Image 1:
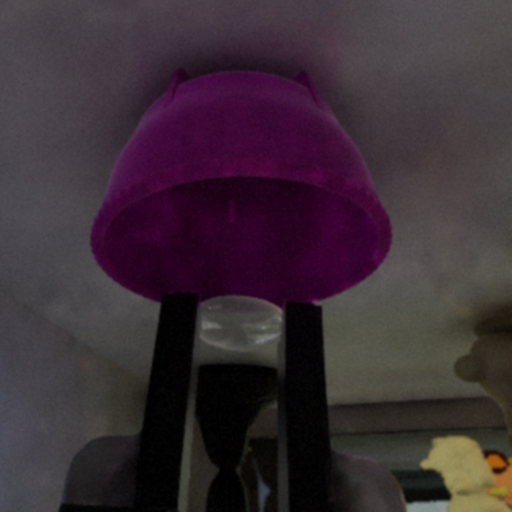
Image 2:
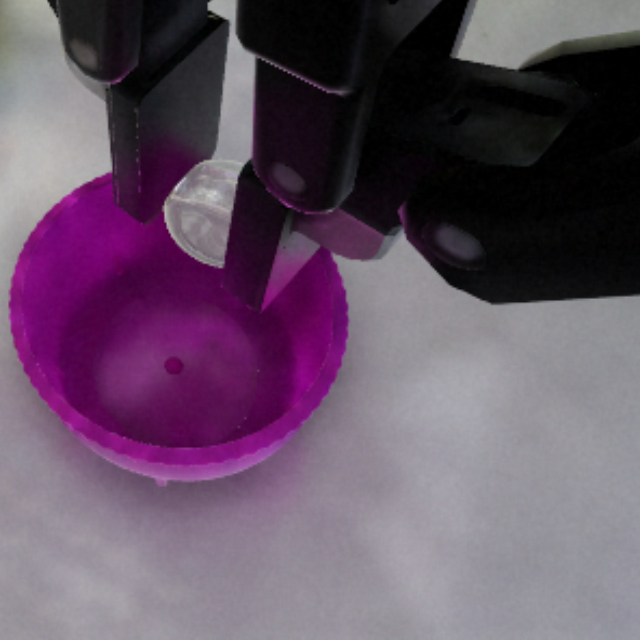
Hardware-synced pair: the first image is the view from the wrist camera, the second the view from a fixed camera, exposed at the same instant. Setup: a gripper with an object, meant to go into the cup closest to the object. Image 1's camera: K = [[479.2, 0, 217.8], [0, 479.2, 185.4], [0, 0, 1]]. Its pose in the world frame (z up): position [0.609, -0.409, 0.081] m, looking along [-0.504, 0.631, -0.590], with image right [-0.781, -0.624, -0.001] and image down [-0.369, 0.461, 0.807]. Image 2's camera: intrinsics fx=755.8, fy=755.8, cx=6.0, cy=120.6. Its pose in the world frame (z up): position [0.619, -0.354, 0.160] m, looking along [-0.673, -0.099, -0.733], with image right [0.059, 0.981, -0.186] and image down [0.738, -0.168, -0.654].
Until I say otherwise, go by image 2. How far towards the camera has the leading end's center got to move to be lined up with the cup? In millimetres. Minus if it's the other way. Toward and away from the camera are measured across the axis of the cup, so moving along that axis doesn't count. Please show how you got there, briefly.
Image 2: leading end at (223, 219), cup at (169, 290)
Image 1: leading end at (239, 311), cup at (240, 259)
Let g be the gap along the axis, d the offset away from image 2's camera, and s the offset to the right in image 2
s ≈ 9.4 mm
In image 2 it looks 12.5 mm out along the axis: 0.48 g + 0.88 d - 0.06 s = 12.5
In image 1 it looks 11.5 mm out along the axis: 0.89 g + 0.37 d + 0.27 s = 11.5
Solving: g = 5.0 mm, d = 12.1 mm
Answer: 12.1

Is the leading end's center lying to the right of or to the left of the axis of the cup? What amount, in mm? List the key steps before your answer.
Leading end at (223, 219), cup at (169, 290)
Gap along the axis ≈ 5.0 mm
Pushed straight in, it lands at (222, 233)
Its miss has a component of 53.1 px to the right
Scale that way ≈ 5.64 px/mm
Offset = 53.1 / 5.64 = 9.4 mm
Answer: Right, 9.4 mm

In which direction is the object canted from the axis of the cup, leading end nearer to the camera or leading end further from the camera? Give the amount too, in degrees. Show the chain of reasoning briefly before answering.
If it were straight, the object would be seen about 34° from end-on
It's seen about 31° from end-on
Its back end leans 34 - 31 = 3° nearer to the camera, so its leading end points further from the camera
Answer: Further, 3°

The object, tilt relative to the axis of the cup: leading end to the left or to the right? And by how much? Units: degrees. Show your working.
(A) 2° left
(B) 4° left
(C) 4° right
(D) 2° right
Leading end at (223, 219)
10 mm back along its center line: (227, 189)
If it were straight, that would be at (224, 186)
The difference has a component of 2.5 px to the right
At about 6.06 px/mm, that's 2.5 / 6.06 = 0.4 mm
Its back end leans asin(0.4 / 10) = 2° that way, so its leading end points to the left
Answer: A
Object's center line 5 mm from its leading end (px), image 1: (238, 334)
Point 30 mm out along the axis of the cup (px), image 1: (244, 422)
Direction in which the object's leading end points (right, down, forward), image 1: [0.07, -0.80, 0.60]
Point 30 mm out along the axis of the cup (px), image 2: (164, 192)
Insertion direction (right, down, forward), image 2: [0.19, 0.65, 0.73]
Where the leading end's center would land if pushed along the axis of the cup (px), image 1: (238, 290)
